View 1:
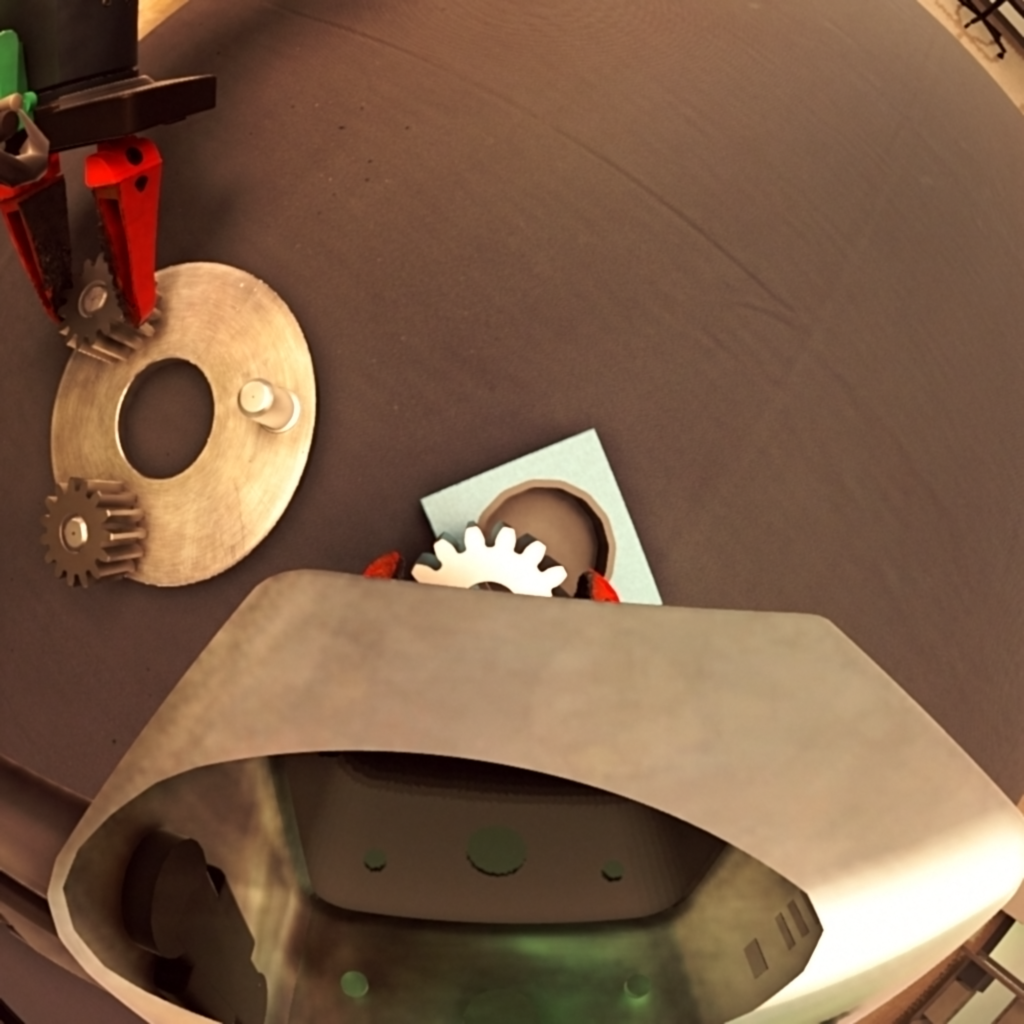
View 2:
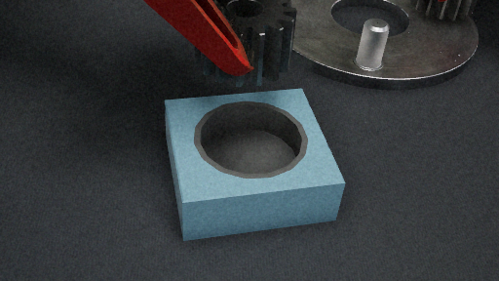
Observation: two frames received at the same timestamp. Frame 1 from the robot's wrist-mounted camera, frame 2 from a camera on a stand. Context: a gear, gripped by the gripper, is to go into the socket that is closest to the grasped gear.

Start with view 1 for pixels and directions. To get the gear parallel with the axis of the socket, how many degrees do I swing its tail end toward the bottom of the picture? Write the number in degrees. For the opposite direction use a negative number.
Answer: -1

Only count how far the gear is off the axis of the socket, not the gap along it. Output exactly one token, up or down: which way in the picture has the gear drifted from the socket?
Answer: down

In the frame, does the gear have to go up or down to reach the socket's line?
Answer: It has to go up in the frame.

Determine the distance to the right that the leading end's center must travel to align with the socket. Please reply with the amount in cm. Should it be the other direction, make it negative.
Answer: 2.14

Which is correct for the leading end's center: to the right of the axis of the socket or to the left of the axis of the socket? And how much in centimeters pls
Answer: 2.14 cm left
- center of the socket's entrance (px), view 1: (544, 553)
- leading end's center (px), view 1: (484, 593)
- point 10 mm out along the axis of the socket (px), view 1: (549, 555)
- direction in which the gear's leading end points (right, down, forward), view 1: [-0.09, -0.03, 1.00]
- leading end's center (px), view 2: (243, 59)
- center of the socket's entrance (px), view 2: (251, 137)
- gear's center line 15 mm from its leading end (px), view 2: (244, 29)
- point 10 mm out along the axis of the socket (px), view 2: (252, 119)
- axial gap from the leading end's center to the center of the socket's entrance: 2.55 cm
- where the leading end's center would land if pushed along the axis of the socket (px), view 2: (240, 104)
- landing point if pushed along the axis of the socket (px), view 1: (481, 580)
